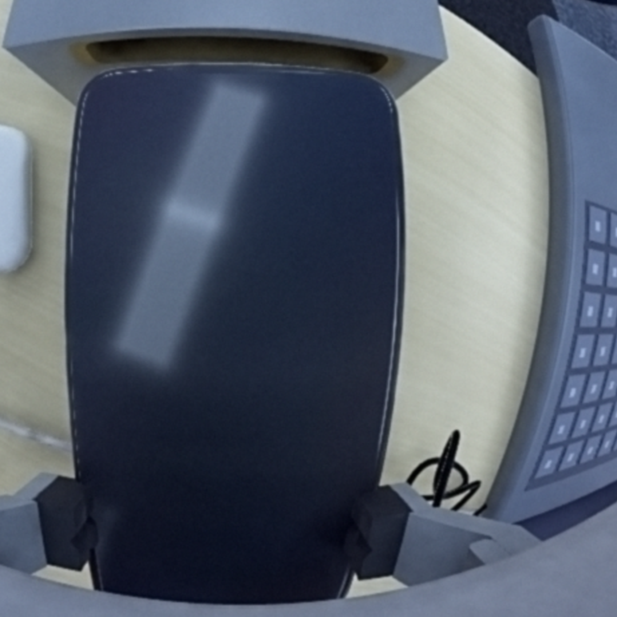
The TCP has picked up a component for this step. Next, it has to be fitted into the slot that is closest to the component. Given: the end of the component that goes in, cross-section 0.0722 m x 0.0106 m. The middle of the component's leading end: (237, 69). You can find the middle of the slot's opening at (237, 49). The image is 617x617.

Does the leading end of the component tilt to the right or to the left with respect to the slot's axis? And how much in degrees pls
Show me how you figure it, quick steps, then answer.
Leading end at (237, 69)
50 mm back along its center line: (235, 293)
If it were straight, that would be at (229, 291)
The difference has a component of 6.4 px to the right
At about 4.77 px/mm, that's 6.4 / 4.77 = 1.3 mm
Its back end leans asin(1.3 / 50) = 1° that way, so its leading end points to the left
Answer: 1° left
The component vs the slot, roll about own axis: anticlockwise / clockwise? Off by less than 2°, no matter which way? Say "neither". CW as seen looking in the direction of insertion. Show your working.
Across its leading end, its midline runs from (101, 75) to (372, 80)
Matched to the slot, that would run from (101, 75) to (371, 80)
So it's rolled about 0°
Answer: neither
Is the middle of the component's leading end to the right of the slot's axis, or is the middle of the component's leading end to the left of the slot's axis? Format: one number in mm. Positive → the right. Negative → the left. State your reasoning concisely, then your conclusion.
Leading end at (237, 69), slot at (237, 49)
Gap along the axis ≈ 7.5 mm
Pushed straight in, it lands at (238, 42)
Its miss has a component of 0.7 px to the right
Scale that way ≈ 4.26 px/mm
Offset = 0.7 / 4.26 = 0.2 mm
Answer: 0.2
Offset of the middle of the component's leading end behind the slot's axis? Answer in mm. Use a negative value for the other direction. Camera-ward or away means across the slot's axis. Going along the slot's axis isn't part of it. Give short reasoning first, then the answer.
Leading end at (237, 69), slot at (237, 49)
Gap along the axis ≈ 7.5 mm
Pushed straight in, it lands at (238, 42)
Its miss has a component of 7.1 px toward the viewer
Scale that way ≈ 1.97 px/mm
Offset = 7.1 / 1.97 = 3.6 mm
Answer: -3.6
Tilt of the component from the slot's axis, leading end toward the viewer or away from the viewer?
away
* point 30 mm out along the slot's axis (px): (234, 167)
